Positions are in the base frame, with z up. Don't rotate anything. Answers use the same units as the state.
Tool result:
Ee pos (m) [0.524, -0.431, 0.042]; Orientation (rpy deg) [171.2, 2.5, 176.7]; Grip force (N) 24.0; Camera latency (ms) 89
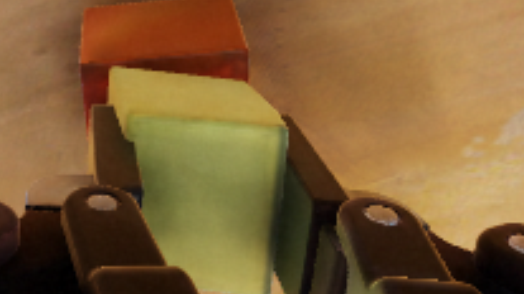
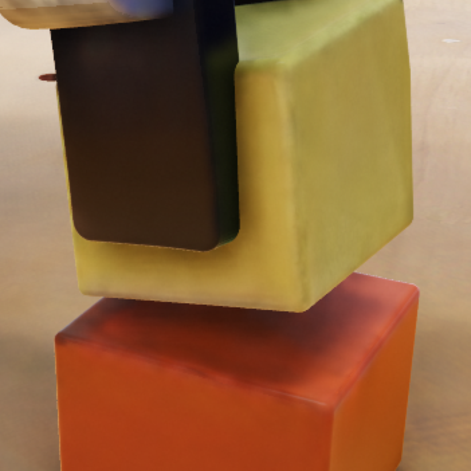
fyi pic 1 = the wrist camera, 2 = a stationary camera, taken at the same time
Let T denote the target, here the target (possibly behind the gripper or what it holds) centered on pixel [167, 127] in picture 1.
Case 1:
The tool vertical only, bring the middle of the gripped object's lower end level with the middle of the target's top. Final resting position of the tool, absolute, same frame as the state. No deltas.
[0.524, -0.431, 0.036]
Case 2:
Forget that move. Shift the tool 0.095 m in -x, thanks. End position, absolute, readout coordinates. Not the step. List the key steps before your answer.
Now at [0.524, -0.431, 0.042]
Move by [-0.095, 0.000, 0.000]
x: 0.524 - 0.095 = 0.429
y: -0.431 + 0.000 = -0.431
z: 0.042 + 0.000 = 0.042
Answer: [0.429, -0.431, 0.042]
